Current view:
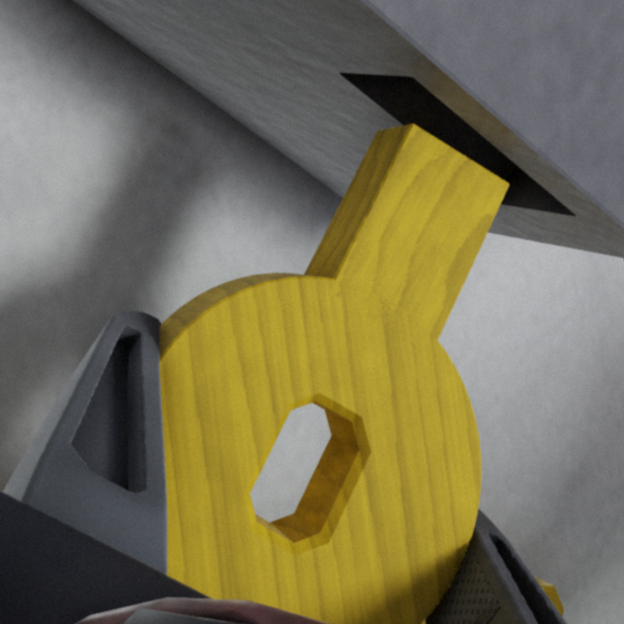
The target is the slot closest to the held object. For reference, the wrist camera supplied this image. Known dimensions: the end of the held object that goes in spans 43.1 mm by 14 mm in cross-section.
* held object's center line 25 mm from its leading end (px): (370, 302)
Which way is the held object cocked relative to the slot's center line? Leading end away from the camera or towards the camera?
towards
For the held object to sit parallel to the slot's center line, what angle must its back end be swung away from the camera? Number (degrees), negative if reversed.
-1.9
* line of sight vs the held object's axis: 75.1°
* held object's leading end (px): (442, 155)
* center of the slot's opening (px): (461, 146)
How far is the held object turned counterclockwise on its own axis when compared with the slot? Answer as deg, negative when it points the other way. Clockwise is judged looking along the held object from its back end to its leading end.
23.7
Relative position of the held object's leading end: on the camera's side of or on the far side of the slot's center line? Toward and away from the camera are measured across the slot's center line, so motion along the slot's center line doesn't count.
camera's side
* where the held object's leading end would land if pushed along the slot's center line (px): (450, 135)
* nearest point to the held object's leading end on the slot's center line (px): (453, 166)
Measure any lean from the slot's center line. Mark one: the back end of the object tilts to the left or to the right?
left
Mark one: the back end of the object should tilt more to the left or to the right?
right
